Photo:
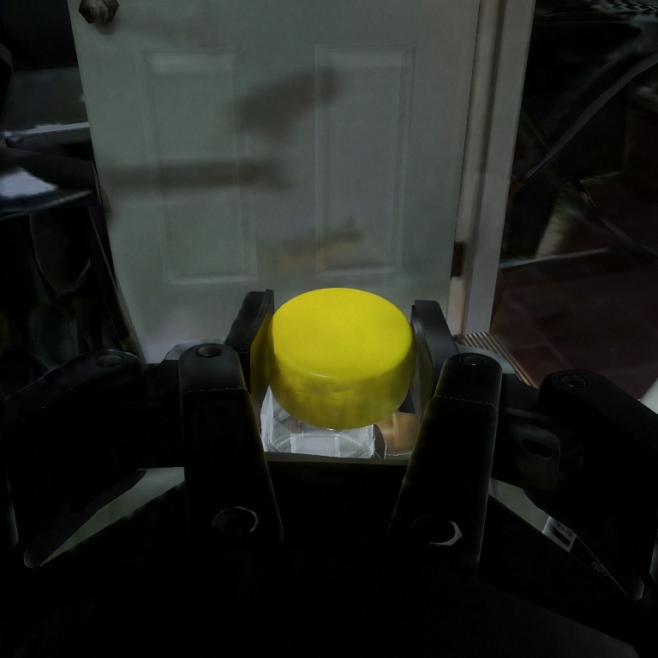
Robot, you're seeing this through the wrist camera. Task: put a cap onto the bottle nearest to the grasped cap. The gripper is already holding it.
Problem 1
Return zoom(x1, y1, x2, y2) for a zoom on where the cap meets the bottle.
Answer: zoom(200, 250, 490, 540)
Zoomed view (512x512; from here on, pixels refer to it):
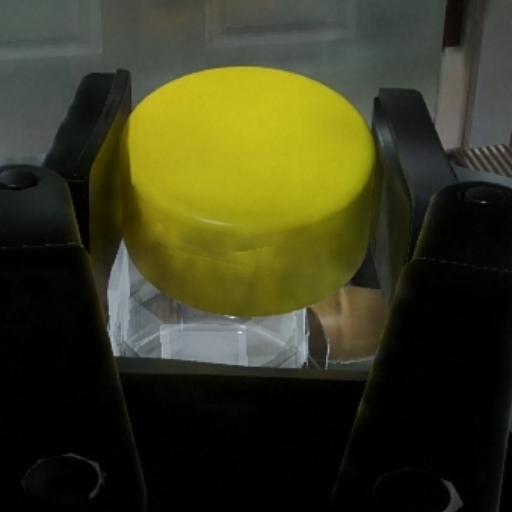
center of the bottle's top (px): (208, 265)
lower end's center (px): (245, 228)
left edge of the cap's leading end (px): (122, 227)
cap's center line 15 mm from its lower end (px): (247, 145)
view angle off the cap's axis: 47 degrees
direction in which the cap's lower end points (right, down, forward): [-0.01, 0.78, 0.63]
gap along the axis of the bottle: 0.41 cm
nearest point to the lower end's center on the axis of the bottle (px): (208, 242)
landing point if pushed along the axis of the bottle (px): (245, 251)
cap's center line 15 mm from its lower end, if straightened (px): (246, 138)

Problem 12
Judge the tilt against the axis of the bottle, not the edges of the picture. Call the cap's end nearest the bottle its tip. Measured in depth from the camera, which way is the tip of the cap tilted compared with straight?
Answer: Away from the camera

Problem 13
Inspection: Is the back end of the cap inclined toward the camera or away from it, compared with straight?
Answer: The back end is inclined 6° toward the camera.

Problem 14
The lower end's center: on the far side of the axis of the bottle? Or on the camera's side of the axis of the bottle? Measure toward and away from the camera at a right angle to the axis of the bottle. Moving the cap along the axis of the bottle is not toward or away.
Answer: far side

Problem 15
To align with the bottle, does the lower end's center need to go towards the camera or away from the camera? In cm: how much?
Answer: towards, 0.32 cm

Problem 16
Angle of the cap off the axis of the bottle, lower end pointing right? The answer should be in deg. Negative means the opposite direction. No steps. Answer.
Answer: -1
